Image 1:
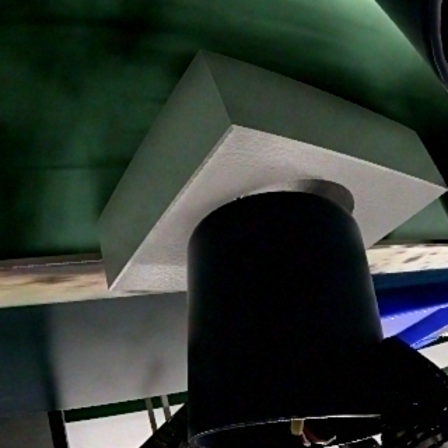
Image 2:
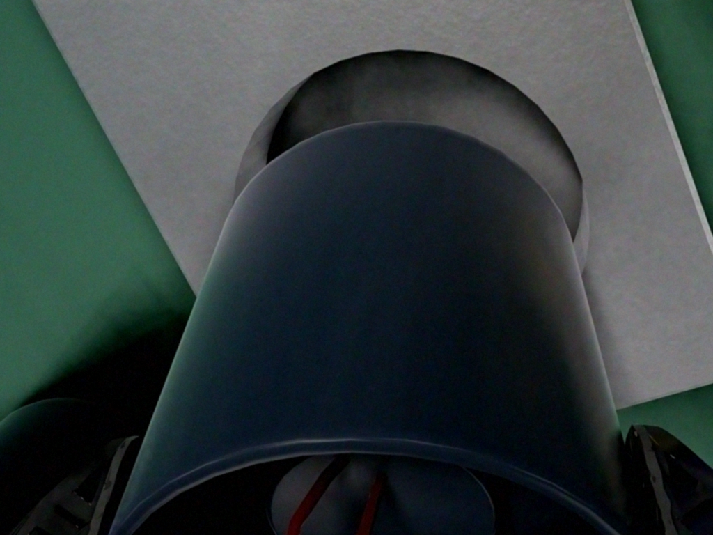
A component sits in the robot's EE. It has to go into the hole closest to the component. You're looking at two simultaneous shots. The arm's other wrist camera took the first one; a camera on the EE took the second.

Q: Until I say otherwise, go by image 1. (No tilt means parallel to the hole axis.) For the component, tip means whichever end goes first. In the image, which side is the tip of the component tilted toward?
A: Right

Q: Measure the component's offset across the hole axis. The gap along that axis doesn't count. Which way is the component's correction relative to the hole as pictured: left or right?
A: Right

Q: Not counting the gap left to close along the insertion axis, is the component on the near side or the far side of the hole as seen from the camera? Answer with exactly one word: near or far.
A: near

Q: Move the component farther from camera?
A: Yes

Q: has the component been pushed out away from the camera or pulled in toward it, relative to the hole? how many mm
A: pulled in toward the camera, 5.3 mm

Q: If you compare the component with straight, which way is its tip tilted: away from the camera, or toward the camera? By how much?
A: Away from the camera, 10 degrees
